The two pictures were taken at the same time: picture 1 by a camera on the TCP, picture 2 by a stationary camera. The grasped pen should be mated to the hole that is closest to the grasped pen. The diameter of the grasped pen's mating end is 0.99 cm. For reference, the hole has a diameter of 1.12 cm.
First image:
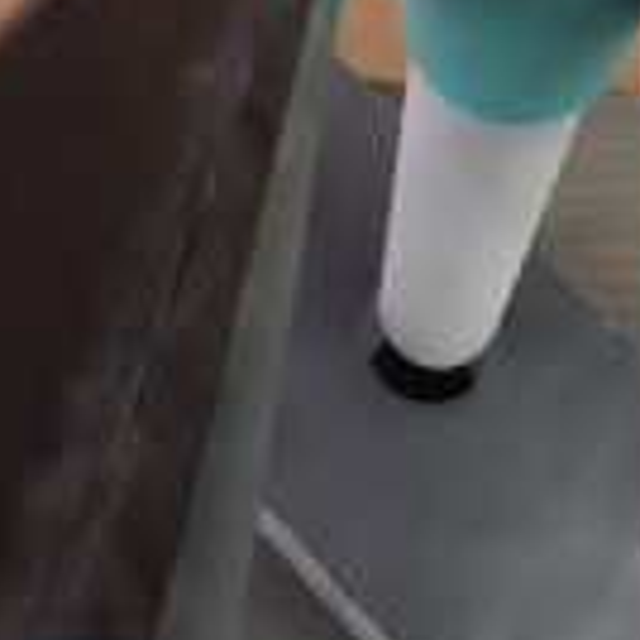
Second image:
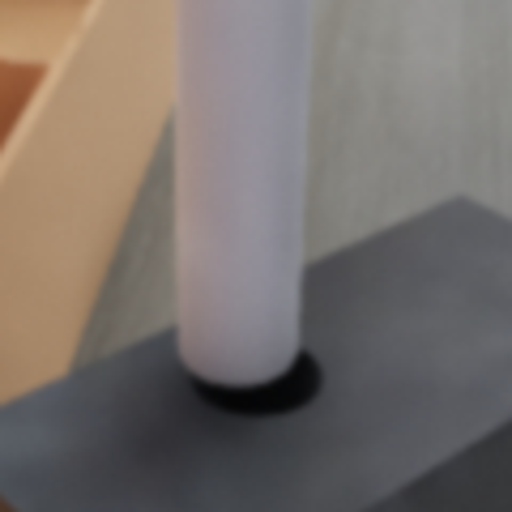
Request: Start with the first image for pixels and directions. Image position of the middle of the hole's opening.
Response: (432, 328)

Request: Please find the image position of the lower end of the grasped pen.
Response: (439, 304)

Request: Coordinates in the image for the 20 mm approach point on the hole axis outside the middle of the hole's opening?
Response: (443, 284)

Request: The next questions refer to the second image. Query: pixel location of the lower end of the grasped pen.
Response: (238, 357)

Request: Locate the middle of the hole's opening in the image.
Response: (256, 375)

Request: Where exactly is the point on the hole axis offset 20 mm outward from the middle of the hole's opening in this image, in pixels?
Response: (263, 164)

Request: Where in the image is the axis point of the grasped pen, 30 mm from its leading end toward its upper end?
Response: (243, 20)

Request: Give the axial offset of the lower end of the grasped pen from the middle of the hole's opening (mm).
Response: 1 mm

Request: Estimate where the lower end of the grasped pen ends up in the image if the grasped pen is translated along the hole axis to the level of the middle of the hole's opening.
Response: (237, 370)

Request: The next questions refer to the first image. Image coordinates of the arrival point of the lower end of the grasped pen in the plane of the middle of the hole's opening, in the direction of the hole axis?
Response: (439, 307)

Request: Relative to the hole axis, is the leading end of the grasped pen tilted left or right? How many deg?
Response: 0°

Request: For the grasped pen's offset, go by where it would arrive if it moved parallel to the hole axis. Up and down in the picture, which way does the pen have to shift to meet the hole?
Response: Down

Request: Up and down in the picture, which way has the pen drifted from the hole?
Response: Up

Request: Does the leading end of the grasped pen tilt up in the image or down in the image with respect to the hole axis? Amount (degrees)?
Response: Down, 1°

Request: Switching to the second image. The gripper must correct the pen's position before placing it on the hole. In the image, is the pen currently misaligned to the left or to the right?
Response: To the left

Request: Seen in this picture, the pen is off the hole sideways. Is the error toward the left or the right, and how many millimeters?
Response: Toward the left, 2 mm
